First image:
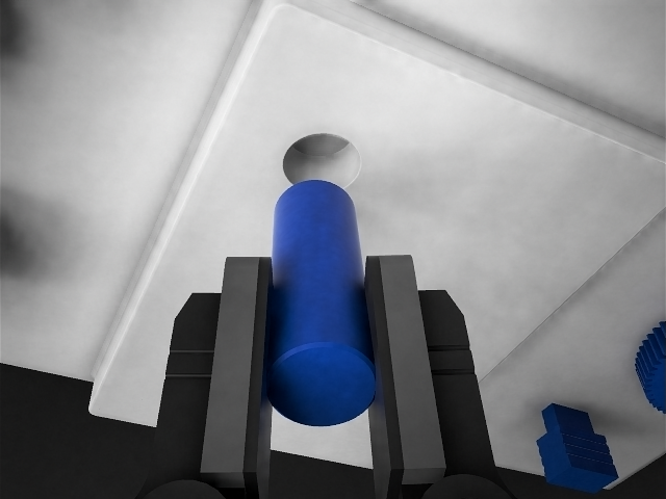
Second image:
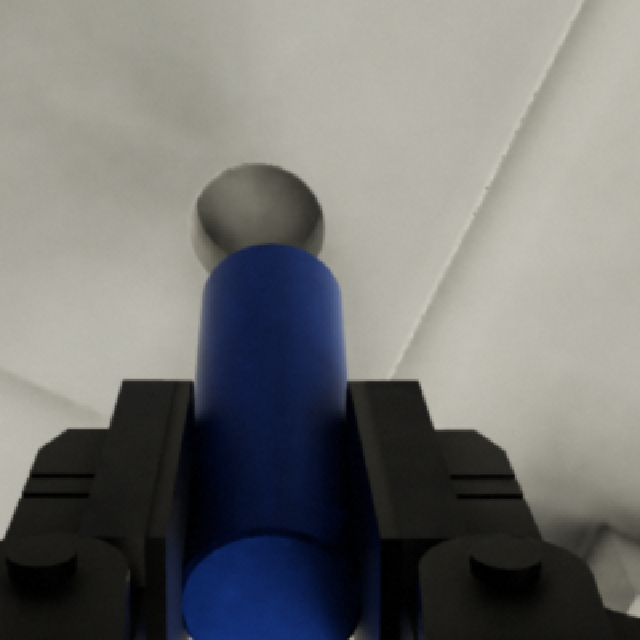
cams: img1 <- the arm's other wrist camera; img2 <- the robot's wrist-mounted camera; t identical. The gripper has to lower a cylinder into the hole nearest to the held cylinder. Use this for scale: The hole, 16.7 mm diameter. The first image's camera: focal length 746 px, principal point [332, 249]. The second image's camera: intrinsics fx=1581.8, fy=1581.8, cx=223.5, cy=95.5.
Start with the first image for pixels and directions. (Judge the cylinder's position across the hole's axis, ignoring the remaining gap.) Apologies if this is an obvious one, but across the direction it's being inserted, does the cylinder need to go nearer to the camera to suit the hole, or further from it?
further
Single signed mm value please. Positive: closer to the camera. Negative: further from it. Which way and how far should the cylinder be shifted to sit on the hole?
-3
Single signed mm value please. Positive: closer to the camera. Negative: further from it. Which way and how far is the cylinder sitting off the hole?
3
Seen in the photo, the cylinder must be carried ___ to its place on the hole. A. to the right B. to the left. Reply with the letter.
A
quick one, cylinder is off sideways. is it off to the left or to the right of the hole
to the left
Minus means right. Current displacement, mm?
2 mm
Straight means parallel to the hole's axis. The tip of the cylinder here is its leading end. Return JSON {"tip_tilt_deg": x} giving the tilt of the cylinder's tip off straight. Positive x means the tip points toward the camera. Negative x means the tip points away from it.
{"tip_tilt_deg": -14}
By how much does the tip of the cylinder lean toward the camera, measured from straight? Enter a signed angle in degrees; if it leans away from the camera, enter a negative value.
-14°
